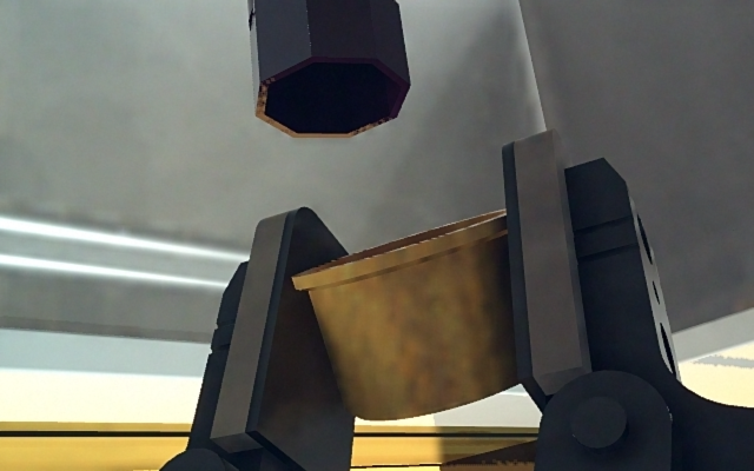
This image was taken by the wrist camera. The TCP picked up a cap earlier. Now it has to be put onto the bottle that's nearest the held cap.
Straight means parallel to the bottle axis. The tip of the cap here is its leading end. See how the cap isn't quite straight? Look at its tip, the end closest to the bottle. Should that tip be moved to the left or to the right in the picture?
Right
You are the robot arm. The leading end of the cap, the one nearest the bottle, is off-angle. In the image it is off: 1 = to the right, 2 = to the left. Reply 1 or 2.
2
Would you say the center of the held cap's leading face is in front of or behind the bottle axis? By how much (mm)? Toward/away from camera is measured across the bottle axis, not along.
In front, 13.5 mm
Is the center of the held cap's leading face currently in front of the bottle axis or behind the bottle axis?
In front
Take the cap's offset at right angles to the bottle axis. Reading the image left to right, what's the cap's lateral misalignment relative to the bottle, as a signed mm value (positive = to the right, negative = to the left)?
+8.9 mm
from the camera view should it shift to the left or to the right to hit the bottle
to the left
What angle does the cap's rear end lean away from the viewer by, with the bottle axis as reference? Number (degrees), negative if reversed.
23
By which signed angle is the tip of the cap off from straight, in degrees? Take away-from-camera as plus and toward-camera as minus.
-23°
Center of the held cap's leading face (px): (409, 240)
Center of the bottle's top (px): (332, 100)
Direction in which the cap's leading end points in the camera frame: [-0.29, -0.96, -0.02]
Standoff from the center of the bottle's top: 31.3 mm
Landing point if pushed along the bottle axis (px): (383, 46)
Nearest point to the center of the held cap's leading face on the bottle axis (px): (350, 280)
